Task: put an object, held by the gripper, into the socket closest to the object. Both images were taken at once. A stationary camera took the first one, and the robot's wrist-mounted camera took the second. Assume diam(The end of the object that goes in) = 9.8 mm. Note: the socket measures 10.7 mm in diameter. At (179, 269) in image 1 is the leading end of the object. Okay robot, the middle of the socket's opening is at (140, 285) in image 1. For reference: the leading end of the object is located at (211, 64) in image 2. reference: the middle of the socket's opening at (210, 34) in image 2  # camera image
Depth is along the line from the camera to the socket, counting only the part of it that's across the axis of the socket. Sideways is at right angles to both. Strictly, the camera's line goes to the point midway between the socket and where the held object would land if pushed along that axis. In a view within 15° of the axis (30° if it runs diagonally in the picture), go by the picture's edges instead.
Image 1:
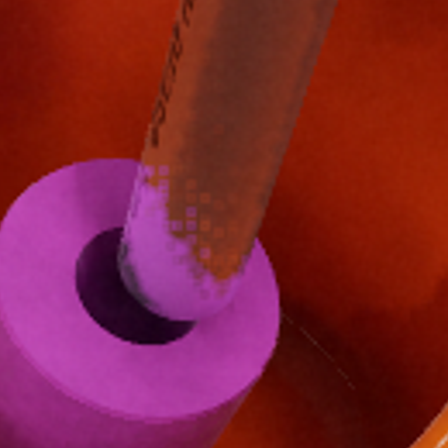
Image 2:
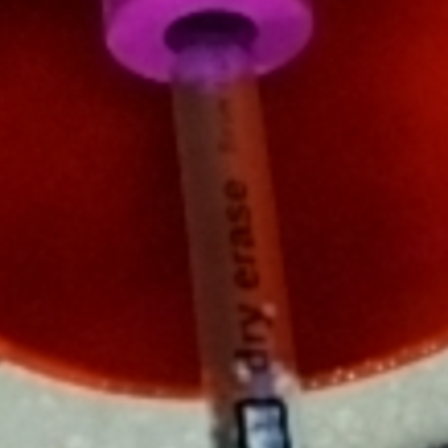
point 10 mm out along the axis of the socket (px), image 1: (175, 221)
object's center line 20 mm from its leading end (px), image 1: (218, 136)
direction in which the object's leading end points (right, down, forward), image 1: [-0.25, 0.33, 0.91]
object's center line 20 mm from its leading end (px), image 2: (229, 205)
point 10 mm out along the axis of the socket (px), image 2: (219, 109)
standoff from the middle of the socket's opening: 2.5 mm
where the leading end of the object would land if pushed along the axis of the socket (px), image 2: (209, 45)
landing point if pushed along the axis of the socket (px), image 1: (170, 284)
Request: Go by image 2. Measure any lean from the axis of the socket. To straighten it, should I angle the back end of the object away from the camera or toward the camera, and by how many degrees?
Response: Away from the camera, 8.4 degrees
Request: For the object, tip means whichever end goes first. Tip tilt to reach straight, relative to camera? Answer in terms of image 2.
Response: 8.4° toward the camera.
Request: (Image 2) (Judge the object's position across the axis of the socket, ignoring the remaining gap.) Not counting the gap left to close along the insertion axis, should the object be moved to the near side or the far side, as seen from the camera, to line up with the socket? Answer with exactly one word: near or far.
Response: near
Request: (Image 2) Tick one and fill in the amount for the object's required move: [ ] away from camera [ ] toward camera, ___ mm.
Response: Toward camera, 2.5 mm
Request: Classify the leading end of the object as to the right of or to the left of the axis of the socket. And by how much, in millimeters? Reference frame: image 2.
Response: left, 0.3 mm
